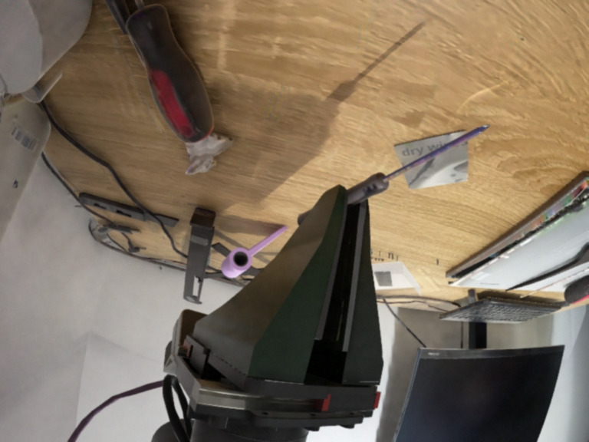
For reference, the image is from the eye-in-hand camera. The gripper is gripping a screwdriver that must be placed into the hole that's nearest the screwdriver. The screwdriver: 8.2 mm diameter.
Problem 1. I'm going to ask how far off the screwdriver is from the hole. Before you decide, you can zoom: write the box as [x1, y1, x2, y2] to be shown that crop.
[190, 190, 310, 310]
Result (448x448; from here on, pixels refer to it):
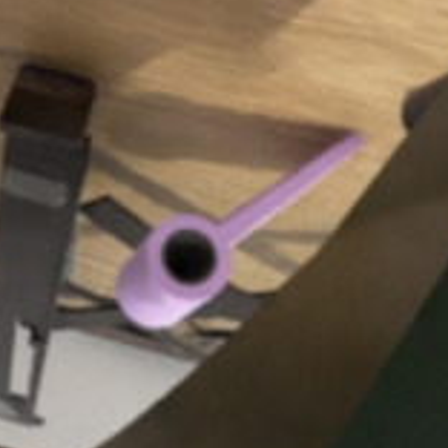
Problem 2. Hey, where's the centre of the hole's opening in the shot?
x=189, y=257
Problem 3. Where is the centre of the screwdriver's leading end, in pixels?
x=422, y=118
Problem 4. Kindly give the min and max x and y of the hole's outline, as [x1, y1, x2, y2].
[166, 233, 212, 280]
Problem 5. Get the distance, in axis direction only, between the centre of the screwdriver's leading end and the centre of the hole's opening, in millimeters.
127 mm
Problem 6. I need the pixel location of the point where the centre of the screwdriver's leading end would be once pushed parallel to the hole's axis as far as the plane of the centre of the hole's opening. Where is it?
x=192, y=295
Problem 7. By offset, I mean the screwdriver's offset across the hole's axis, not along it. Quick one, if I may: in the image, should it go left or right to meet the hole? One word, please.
left
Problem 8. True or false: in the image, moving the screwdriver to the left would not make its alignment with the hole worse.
True
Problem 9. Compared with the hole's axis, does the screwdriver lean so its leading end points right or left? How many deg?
Unclear from this view: probably between 17 degrees left and 43 degrees right. I'd look again from closer, or from another side.
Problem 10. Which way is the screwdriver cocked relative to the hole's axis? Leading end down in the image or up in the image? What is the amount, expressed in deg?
Can't tell exactly from this view: probably between 25 degrees up and 35 degrees down. A closer look or another angle would help.
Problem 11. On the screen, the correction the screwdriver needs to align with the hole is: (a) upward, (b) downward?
(a) upward
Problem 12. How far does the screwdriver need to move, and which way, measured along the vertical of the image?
10 mm toward the top
